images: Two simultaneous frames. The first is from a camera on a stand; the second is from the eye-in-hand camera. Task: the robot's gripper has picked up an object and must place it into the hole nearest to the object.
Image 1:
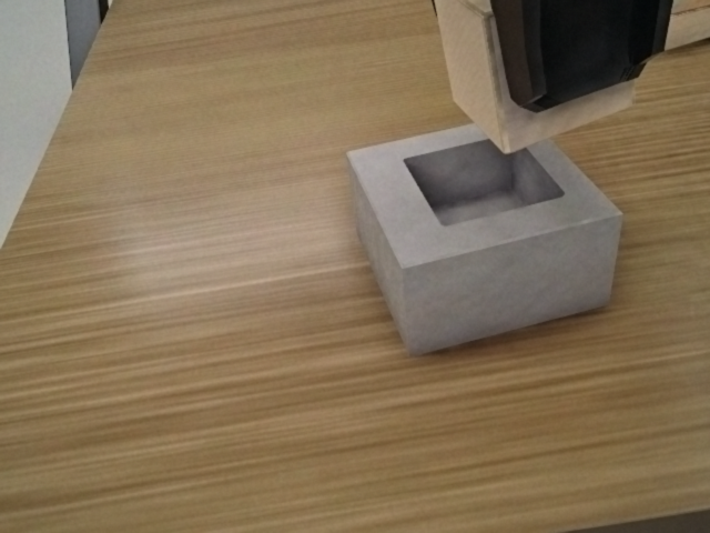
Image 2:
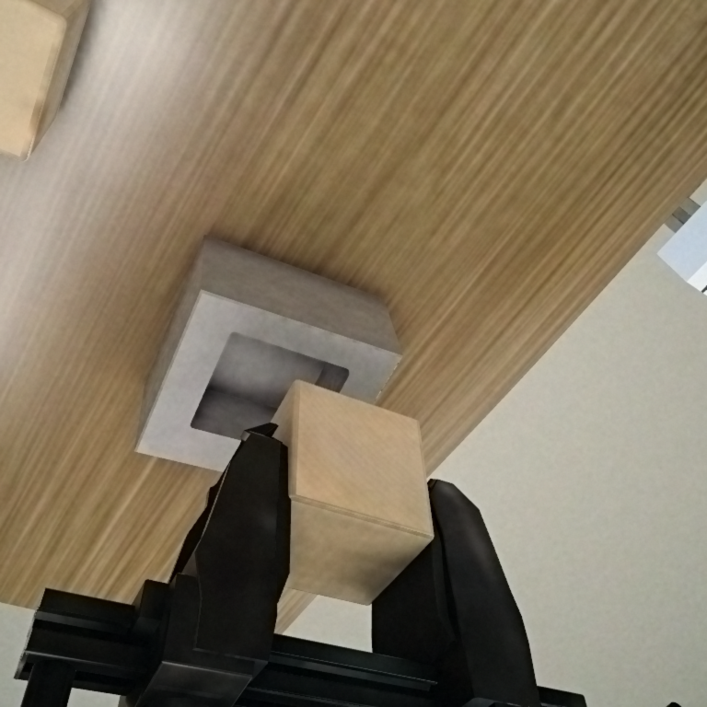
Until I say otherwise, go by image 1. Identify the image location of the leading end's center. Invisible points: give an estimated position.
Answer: [539, 103]

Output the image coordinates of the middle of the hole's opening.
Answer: [480, 176]

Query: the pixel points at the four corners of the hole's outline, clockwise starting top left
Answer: [401, 158], [513, 133], [570, 196], [442, 226]

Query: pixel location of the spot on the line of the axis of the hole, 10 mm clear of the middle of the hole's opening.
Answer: [480, 141]

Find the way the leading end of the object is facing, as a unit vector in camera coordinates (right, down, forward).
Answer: [0.26, 0.75, 0.60]

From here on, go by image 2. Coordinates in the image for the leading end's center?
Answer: [332, 441]

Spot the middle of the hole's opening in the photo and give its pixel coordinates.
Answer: [270, 398]

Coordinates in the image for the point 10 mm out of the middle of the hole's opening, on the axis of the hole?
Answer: [272, 424]

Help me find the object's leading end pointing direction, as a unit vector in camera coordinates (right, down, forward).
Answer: [-0.03, -0.67, 0.75]

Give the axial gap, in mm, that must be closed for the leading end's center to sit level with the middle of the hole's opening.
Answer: 22.6 mm

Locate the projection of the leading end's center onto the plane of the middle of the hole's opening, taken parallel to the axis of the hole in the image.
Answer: [321, 380]

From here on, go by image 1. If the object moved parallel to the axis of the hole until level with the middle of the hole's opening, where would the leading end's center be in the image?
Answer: [534, 188]

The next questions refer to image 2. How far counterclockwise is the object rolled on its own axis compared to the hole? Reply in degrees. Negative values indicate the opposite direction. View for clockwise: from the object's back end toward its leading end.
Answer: 1

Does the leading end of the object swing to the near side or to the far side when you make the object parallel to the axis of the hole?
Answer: far side

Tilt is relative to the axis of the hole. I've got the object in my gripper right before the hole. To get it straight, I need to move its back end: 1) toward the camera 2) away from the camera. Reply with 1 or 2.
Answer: 1

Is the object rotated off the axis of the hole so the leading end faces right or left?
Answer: right

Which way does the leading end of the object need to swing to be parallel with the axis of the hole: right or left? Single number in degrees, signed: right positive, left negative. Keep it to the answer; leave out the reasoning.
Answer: -7

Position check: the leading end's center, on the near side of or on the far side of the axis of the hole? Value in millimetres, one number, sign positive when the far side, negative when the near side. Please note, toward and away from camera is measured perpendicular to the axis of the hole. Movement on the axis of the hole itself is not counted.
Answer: -3.6

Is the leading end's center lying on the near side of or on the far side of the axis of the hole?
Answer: near side

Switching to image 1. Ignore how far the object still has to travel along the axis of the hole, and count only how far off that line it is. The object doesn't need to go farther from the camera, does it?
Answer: Yes, it does.

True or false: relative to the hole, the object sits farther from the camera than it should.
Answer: False
